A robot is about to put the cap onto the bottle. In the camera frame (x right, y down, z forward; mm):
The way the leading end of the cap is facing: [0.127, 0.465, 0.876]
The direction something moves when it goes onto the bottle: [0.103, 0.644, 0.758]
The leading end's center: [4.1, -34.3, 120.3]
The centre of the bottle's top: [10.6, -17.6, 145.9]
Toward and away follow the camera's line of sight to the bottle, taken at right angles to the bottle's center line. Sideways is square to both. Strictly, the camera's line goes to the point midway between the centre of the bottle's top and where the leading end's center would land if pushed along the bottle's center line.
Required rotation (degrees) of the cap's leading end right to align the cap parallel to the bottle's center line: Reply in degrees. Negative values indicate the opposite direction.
-2

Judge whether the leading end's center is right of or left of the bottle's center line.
Left

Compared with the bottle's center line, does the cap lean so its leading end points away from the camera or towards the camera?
Away

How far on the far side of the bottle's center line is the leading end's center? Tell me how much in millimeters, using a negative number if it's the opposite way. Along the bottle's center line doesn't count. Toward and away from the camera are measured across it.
-3.8
